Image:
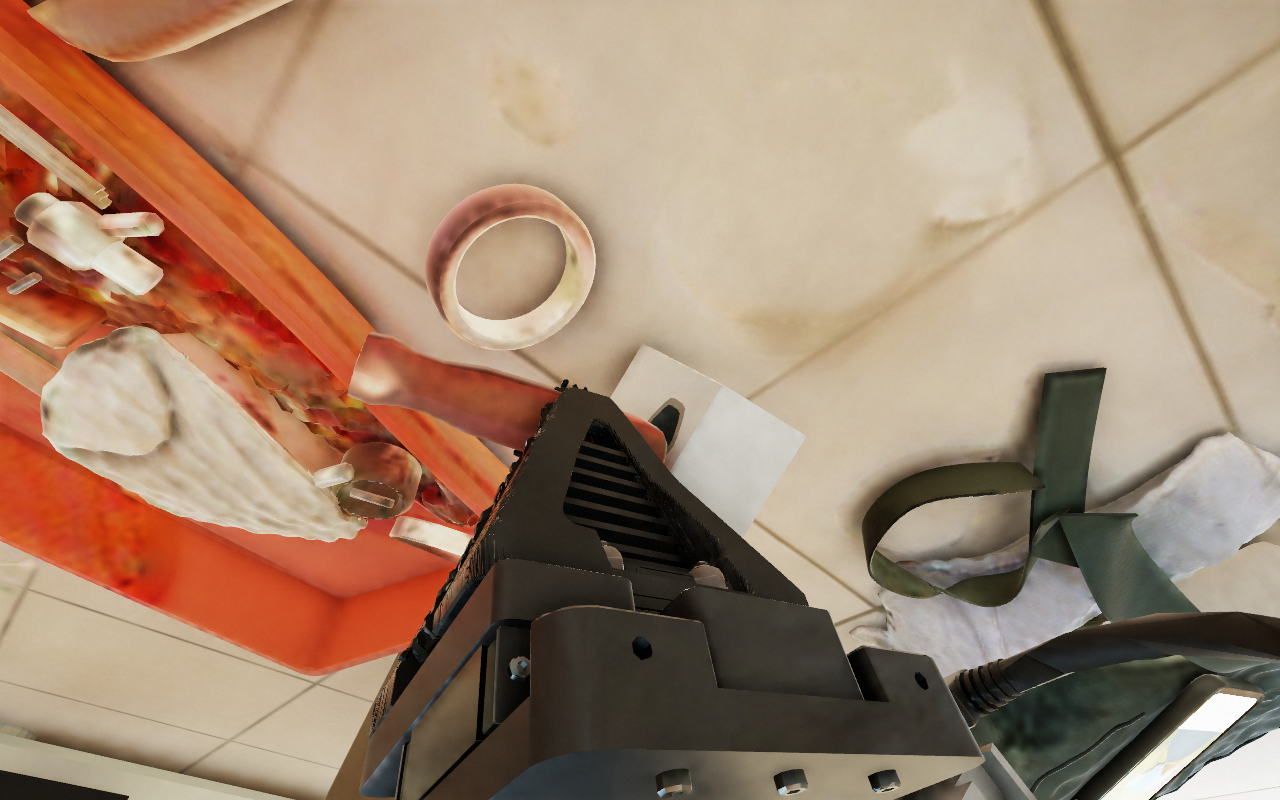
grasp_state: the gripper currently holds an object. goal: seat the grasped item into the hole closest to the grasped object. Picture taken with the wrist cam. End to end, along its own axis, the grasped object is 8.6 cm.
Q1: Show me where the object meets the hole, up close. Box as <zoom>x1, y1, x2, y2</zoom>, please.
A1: <zoom>400, 280, 760, 640</zoom>
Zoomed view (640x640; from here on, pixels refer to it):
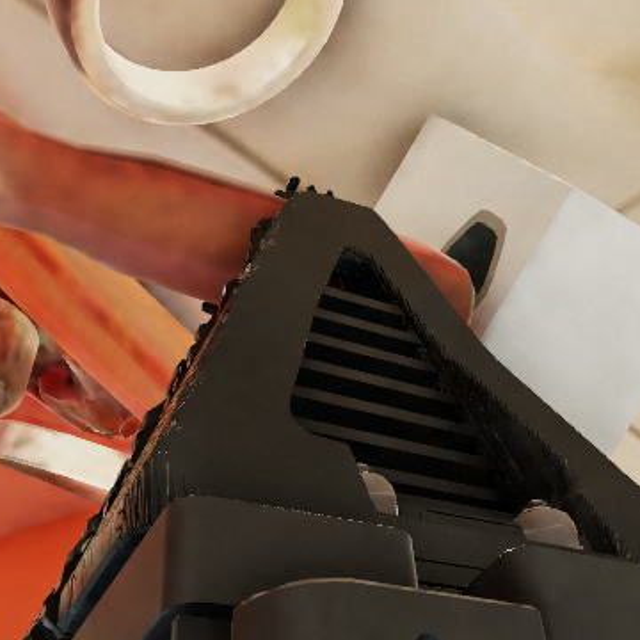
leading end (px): [461, 313]
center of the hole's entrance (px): [460, 272]
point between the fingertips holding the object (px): [305, 242]
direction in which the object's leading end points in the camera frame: [0.87, 0.31, 0.39]
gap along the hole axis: 1.3 mm
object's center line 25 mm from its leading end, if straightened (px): [337, 248]
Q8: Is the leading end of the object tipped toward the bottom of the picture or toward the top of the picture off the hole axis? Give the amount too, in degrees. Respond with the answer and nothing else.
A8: 9.4° up
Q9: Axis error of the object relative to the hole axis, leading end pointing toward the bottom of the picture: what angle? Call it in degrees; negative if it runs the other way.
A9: -9.4
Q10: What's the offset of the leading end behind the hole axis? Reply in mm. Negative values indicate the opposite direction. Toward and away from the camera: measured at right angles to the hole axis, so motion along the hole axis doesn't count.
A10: -10.8
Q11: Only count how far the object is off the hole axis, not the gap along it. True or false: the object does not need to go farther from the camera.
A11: False
